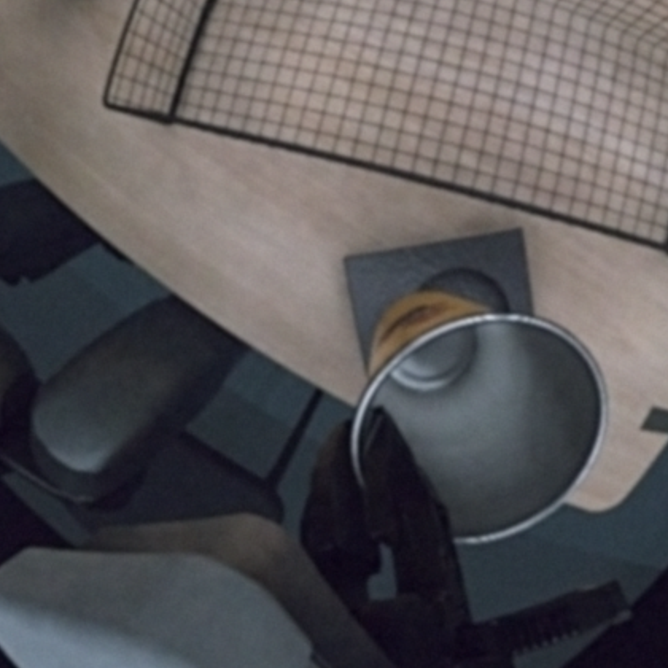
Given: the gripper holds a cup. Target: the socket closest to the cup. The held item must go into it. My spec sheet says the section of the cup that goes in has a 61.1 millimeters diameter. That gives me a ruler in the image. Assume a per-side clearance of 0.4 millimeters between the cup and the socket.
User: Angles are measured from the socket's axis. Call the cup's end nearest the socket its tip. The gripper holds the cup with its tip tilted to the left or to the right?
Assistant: The tip is tilted to the left.
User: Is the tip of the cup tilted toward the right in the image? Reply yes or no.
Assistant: no
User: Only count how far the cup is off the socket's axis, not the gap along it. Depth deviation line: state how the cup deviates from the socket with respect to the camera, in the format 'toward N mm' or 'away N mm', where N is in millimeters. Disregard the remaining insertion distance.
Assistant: away 3.7 mm
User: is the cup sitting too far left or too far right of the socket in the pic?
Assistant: too far left
